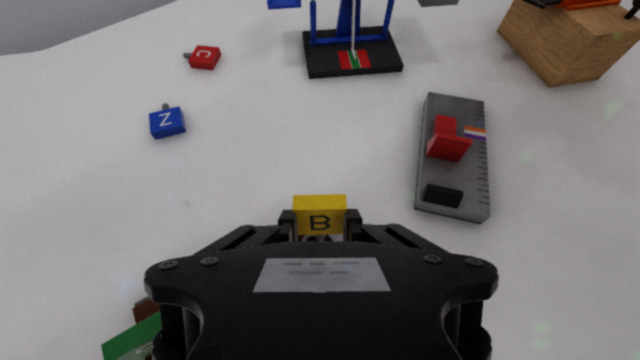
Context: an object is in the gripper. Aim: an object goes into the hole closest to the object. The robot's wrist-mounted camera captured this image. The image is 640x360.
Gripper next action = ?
Tilt the object's back end 10 degrees towards the camera, pivoting on its bottom. Move the object 4 mm left. Then guide it straight in.
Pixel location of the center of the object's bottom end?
[320, 237]
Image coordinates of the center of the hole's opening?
[313, 243]
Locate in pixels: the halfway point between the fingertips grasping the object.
[320, 226]
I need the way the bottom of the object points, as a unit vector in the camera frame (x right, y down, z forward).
[0.01, 0.65, 0.76]
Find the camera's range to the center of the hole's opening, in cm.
17.4 cm
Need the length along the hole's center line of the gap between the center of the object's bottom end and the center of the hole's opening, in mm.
9
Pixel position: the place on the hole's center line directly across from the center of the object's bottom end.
[312, 238]
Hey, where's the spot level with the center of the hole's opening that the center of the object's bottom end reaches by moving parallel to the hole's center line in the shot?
[320, 242]
